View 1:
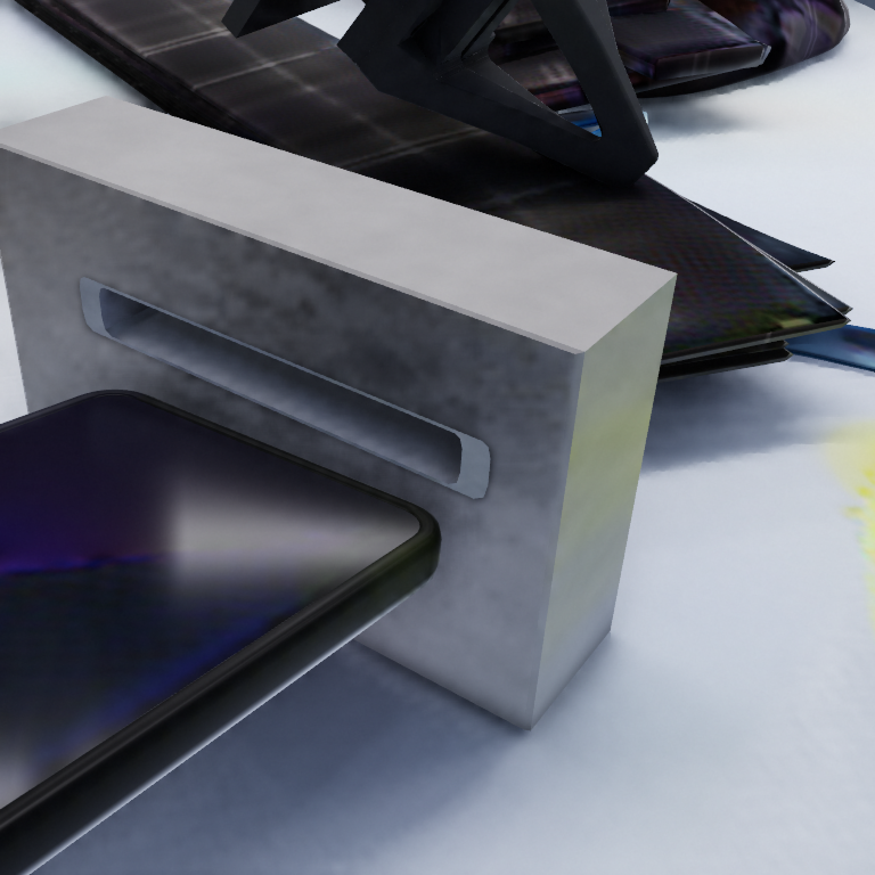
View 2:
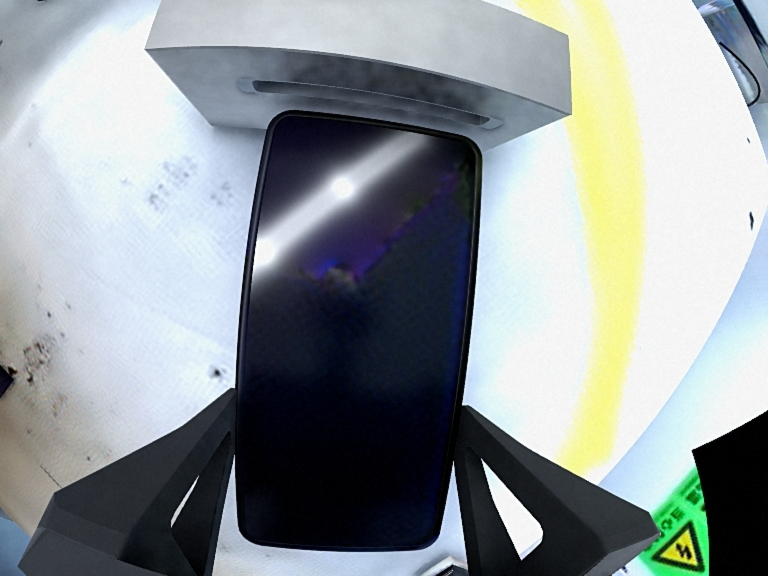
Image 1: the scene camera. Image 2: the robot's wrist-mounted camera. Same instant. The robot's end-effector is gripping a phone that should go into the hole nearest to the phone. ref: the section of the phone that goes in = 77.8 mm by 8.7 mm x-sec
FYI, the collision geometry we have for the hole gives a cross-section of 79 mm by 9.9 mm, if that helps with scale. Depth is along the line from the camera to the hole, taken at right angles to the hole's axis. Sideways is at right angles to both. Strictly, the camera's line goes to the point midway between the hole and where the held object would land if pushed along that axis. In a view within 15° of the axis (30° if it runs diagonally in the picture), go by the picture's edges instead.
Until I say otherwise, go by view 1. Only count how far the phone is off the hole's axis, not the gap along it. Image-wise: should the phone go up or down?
Up
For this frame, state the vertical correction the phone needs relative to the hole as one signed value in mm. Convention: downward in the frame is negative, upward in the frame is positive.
+12.9 mm
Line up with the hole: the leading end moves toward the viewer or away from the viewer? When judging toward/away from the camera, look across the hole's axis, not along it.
toward
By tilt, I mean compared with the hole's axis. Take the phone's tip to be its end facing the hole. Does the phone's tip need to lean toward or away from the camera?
It needs to lean toward the camera.
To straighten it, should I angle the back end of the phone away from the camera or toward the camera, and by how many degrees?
Away from the camera, 5 degrees
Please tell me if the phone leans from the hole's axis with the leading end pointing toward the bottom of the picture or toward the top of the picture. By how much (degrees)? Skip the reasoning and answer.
down, 7°
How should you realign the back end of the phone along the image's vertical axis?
Tilt it down
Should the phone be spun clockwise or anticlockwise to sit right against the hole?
clockwise
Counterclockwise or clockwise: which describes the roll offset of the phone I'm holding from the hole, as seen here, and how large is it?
Counterclockwise, 3°.
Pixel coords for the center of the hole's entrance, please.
(265, 379)
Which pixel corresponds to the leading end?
(274, 464)
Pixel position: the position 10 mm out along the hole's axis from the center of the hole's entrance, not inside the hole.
(224, 404)
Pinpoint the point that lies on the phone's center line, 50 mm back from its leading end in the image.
(34, 583)
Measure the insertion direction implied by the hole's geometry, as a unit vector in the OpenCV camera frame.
[0.55, -0.45, 0.70]
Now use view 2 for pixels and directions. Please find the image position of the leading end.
(379, 123)
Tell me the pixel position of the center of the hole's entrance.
(374, 99)
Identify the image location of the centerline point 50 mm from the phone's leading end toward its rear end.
(363, 260)
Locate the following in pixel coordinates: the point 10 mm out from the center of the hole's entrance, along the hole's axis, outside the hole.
(371, 127)
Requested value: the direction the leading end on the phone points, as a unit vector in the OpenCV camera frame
[0.10, -0.99, 0.03]
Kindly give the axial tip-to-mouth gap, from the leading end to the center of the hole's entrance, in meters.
0.0035 m
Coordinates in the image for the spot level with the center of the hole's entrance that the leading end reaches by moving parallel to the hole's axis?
(380, 114)
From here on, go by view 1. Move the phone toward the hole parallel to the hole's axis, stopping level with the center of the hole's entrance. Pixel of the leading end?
(287, 454)
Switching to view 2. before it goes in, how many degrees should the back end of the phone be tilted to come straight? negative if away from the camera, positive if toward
-8°
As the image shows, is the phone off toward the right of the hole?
Yes
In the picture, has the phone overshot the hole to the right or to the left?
It has overshot to the right.
